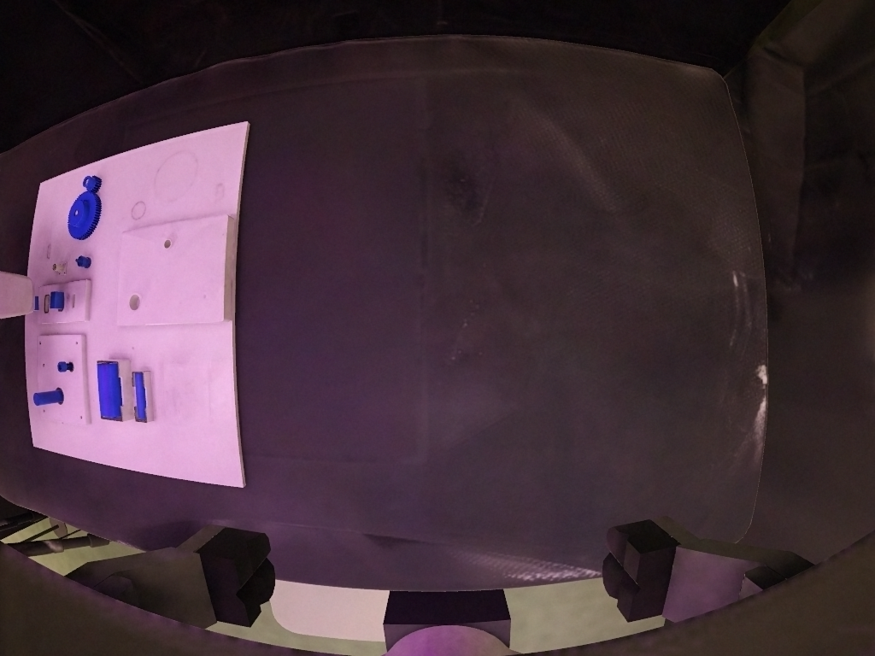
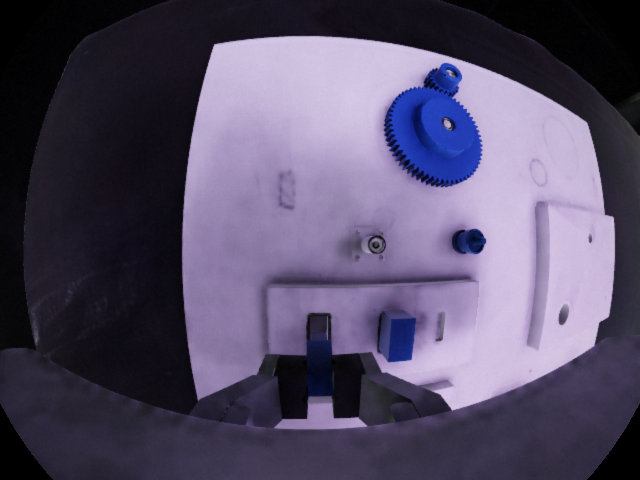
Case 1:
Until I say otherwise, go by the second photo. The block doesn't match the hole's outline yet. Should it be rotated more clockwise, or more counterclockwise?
It should be rotated more clockwise.
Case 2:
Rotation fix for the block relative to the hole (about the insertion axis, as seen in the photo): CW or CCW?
CW
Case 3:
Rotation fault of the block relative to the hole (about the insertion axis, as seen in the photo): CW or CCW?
CCW
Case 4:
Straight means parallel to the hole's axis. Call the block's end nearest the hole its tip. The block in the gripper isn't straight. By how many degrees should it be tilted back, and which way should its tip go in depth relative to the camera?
5°, tip away from the camera
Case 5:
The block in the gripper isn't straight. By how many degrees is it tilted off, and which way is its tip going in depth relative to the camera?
5°, tip toward the camera
